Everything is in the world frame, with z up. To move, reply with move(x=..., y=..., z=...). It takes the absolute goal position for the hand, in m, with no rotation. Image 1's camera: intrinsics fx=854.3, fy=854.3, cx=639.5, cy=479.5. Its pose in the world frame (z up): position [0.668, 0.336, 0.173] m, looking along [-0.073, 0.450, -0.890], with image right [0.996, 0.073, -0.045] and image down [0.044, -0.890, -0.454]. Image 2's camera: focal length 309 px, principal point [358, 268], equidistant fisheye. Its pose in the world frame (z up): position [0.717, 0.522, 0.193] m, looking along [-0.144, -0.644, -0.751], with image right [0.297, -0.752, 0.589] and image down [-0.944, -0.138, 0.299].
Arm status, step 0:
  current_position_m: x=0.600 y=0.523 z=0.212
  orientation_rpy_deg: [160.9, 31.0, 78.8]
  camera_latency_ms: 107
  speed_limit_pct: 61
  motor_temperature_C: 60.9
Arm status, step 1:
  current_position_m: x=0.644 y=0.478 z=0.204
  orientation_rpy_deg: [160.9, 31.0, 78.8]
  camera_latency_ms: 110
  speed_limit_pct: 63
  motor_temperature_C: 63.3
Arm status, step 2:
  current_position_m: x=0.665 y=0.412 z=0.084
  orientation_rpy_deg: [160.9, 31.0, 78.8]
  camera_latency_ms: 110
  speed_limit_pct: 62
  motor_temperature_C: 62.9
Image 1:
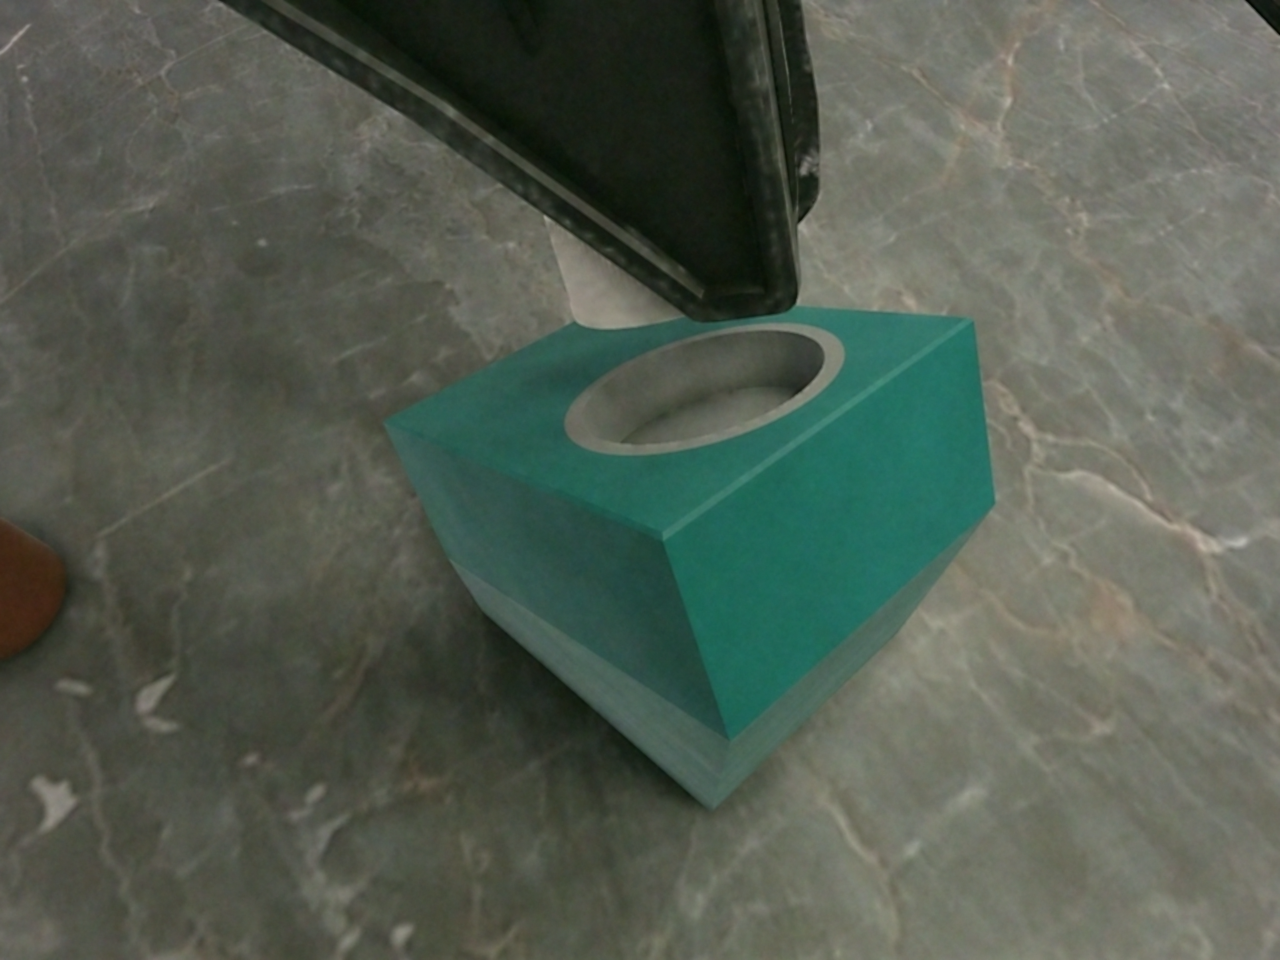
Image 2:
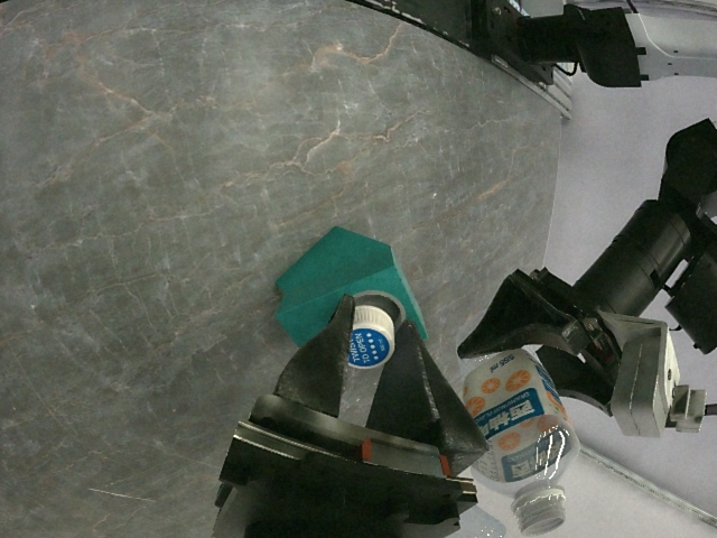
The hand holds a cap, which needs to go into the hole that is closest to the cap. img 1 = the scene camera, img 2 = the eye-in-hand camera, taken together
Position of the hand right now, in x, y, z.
x=0.665 y=0.412 z=0.084

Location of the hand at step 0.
x=0.600 y=0.523 z=0.212
